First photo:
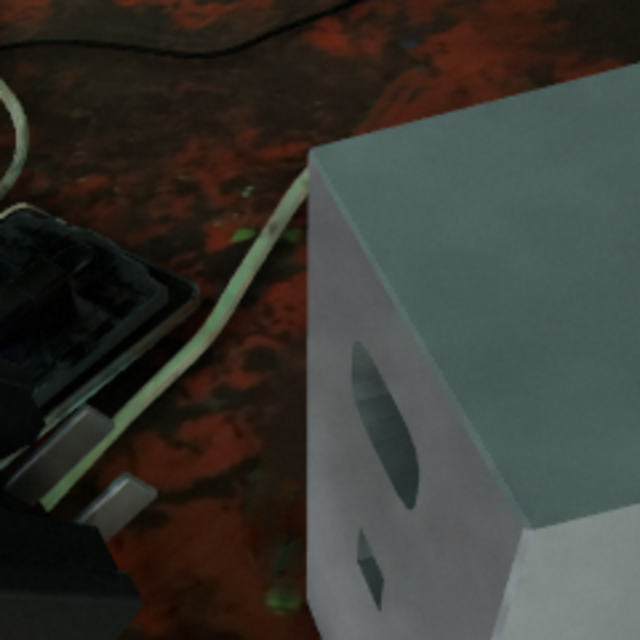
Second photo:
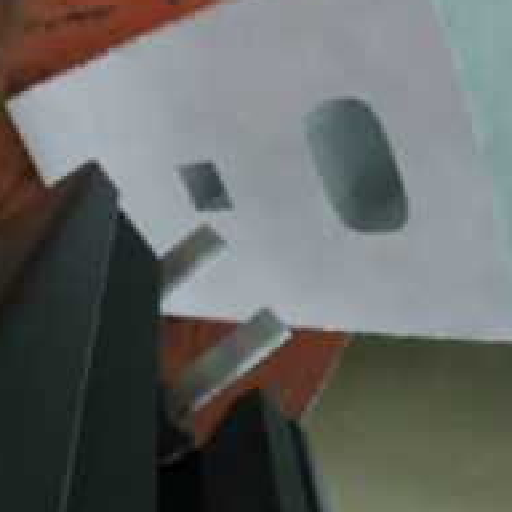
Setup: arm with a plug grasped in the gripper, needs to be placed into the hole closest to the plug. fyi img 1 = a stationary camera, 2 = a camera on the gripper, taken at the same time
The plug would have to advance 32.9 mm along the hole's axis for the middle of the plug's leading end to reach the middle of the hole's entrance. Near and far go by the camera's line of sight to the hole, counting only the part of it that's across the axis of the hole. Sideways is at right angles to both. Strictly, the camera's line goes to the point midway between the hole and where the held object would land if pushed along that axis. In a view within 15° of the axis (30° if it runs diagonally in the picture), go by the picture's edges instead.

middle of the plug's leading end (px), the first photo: (121, 447)
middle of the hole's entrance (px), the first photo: (382, 424)
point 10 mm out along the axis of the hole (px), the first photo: (306, 443)
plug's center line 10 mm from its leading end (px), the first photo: (66, 499)
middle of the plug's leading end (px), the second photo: (249, 278)
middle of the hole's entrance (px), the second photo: (356, 168)
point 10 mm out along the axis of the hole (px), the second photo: (323, 200)
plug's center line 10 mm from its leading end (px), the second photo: (178, 334)
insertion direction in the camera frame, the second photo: [0.63, -0.50, 0.59]
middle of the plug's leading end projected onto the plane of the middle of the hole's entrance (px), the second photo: (380, 149)
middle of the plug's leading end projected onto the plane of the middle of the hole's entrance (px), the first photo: (378, 381)

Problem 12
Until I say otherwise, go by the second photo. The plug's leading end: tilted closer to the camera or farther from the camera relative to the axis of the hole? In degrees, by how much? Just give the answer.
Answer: 32.2° closer

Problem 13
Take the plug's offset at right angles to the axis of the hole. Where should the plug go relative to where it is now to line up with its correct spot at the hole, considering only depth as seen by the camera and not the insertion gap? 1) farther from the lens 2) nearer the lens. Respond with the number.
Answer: 1

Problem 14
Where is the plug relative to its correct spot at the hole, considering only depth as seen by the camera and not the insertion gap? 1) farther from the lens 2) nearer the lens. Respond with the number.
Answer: 2

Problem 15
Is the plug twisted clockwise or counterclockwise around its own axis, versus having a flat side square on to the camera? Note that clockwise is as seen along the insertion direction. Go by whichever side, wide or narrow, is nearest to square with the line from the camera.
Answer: clockwise
